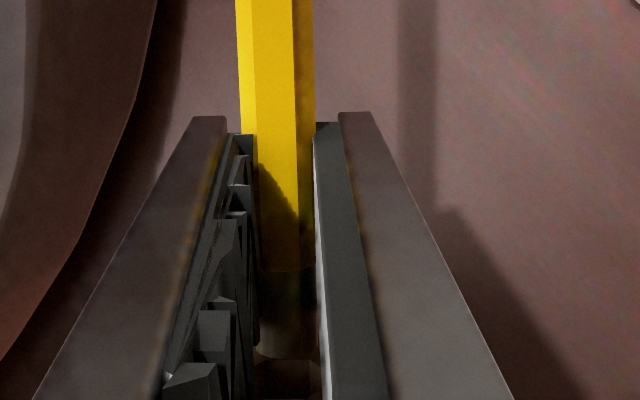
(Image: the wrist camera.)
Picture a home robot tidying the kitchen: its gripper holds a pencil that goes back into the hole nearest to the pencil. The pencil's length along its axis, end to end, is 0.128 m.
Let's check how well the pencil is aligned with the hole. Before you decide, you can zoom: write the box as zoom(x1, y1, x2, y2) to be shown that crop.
zoom(90, 20, 470, 400)
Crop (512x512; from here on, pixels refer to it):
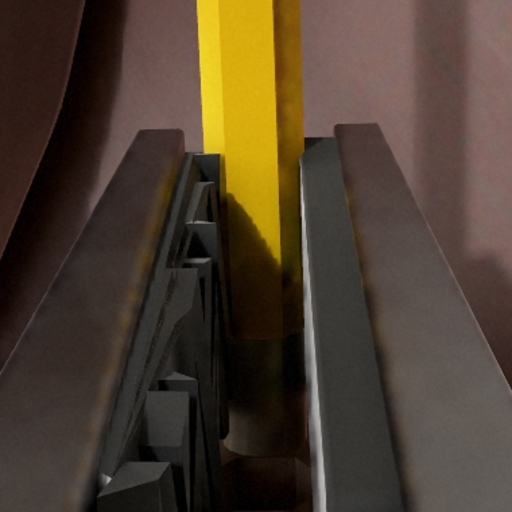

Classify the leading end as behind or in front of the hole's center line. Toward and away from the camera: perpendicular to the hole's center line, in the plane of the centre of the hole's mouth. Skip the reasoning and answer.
Behind

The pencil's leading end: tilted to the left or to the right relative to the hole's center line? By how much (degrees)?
0°

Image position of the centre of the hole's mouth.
(262, 482)

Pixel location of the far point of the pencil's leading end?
(264, 422)

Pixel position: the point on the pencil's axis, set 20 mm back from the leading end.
(256, 207)

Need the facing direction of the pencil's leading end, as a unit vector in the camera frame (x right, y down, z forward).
[0.03, 0.98, 0.21]

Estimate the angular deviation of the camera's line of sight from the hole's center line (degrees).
63

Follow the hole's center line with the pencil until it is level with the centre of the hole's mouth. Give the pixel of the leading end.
(265, 460)
